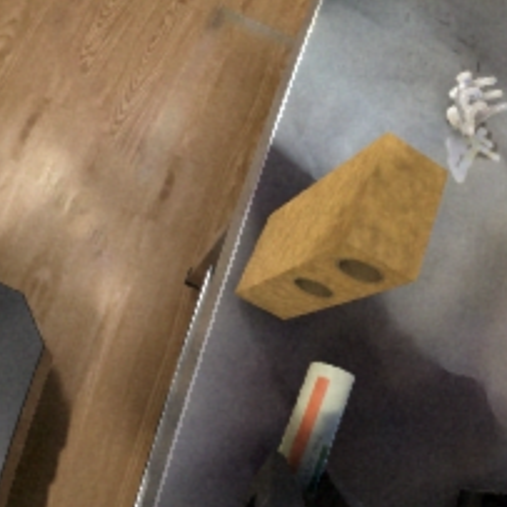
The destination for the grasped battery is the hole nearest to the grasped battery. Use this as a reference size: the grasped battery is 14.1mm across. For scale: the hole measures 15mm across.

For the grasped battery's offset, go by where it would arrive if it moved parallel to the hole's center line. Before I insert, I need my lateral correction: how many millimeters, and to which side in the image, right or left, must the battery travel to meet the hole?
2.7 mm, left
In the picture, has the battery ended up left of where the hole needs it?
No
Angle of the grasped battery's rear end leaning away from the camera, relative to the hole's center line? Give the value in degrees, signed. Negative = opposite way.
-0.9
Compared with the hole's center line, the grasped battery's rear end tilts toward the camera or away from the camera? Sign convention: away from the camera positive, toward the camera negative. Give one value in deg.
-0.9
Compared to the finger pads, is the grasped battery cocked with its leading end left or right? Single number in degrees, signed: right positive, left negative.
-0.2
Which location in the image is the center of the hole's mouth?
(359, 271)
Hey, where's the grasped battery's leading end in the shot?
(333, 369)
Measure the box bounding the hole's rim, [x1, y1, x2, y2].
[338, 259, 381, 281]
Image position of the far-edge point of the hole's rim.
(357, 279)
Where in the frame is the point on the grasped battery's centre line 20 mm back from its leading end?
(312, 428)
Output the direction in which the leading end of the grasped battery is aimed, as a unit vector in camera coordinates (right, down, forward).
[0.31, -0.78, 0.54]
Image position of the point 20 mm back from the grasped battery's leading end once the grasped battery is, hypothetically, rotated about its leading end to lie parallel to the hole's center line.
(311, 428)
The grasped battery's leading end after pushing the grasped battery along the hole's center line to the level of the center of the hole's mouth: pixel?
(367, 274)
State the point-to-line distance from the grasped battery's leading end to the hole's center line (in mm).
2.7 mm
